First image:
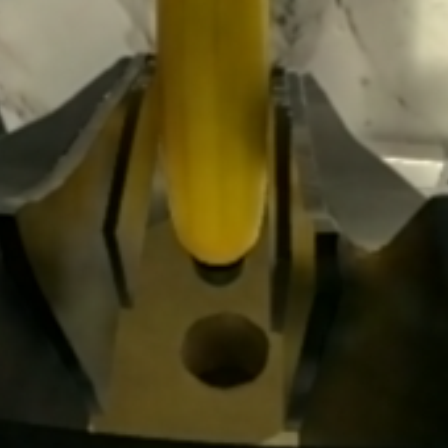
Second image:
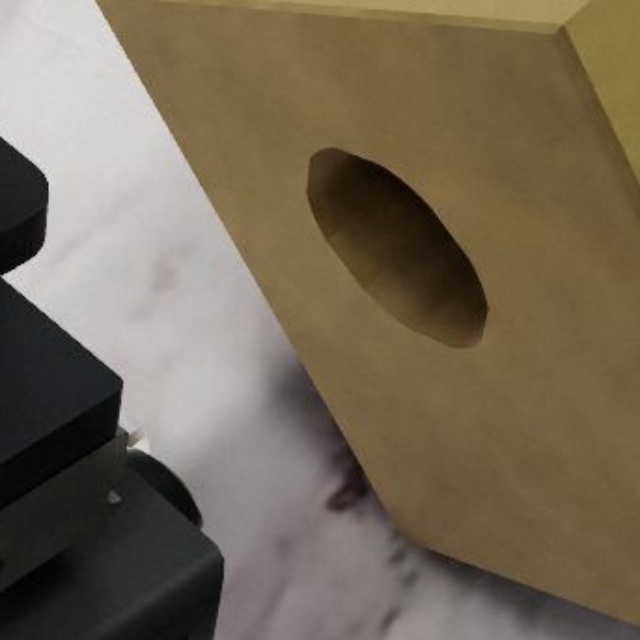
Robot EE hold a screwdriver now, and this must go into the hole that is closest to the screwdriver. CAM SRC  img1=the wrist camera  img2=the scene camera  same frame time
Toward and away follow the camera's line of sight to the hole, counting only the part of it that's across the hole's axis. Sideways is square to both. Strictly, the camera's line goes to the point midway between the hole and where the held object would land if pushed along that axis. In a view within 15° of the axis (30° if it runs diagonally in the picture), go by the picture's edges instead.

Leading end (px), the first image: (219, 273)
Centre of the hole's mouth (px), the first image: (225, 349)
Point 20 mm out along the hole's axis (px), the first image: (223, 307)
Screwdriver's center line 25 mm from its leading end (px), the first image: (216, 201)
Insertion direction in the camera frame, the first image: [-0.05, 0.78, 0.62]
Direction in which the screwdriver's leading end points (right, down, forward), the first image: [-0.05, 0.79, 0.61]
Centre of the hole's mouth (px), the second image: (394, 249)
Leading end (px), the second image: (173, 482)
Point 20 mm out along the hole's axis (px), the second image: (239, 387)
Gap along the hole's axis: 29 mm
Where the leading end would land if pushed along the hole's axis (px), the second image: (403, 275)
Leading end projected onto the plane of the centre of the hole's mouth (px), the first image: (222, 338)
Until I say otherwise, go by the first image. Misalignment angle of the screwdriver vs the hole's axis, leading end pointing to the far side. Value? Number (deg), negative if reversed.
-1
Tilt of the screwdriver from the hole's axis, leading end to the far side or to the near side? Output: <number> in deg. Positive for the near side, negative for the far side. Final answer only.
1
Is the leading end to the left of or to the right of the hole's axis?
Left
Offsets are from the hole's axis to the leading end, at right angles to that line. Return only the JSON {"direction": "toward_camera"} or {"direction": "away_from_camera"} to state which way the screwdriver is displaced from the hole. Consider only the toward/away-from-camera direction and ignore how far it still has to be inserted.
{"direction": "away_from_camera"}
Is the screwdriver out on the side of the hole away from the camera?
Yes
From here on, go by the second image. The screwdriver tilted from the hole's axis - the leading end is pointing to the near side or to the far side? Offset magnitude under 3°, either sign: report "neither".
neither
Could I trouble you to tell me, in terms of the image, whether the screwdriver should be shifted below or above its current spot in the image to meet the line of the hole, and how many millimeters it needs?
Above, 2 mm
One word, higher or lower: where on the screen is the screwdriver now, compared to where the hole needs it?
lower
